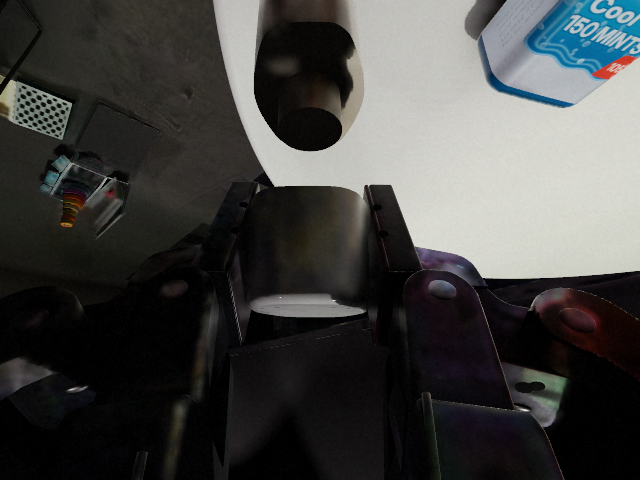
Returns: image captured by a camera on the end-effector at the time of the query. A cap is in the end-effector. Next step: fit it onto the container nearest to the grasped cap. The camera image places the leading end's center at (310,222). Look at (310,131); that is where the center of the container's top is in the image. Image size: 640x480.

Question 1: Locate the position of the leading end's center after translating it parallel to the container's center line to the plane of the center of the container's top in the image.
(309,143)
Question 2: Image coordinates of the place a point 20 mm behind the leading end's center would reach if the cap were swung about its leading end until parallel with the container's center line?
(311,297)
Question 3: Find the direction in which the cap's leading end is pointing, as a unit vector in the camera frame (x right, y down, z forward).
[0.00, -0.96, 0.28]
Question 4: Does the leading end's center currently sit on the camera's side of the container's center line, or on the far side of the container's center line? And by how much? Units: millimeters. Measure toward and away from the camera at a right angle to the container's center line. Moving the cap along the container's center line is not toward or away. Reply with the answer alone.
far side, 5 mm
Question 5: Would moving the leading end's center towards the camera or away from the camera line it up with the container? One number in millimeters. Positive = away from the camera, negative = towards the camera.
-5
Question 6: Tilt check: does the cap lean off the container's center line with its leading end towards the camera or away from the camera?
towards
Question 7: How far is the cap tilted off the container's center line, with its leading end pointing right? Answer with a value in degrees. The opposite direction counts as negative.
1
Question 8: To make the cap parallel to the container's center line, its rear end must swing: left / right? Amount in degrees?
right, 1 deg
